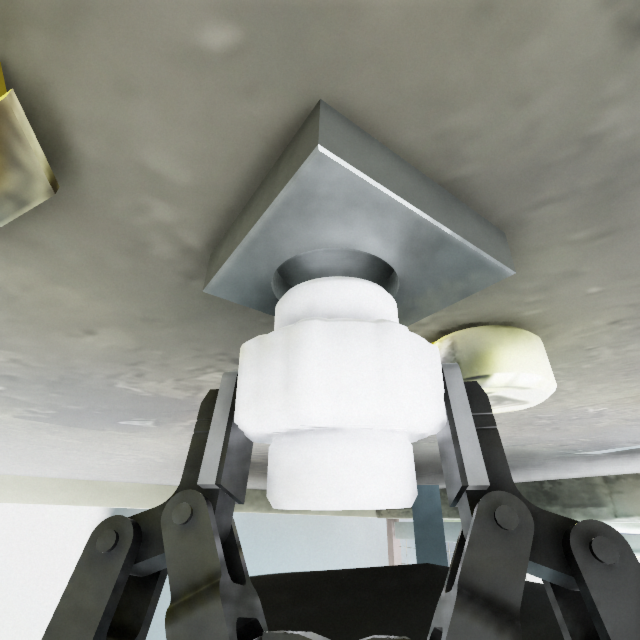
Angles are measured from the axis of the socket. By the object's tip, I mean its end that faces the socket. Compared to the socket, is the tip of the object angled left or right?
Left.
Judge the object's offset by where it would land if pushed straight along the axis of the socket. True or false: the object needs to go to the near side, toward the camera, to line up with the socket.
True
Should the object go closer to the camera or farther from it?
Closer
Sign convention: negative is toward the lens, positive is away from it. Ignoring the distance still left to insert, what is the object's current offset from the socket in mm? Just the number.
4
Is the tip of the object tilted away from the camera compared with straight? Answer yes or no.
no
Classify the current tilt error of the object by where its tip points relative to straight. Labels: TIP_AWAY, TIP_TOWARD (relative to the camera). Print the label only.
TIP_TOWARD
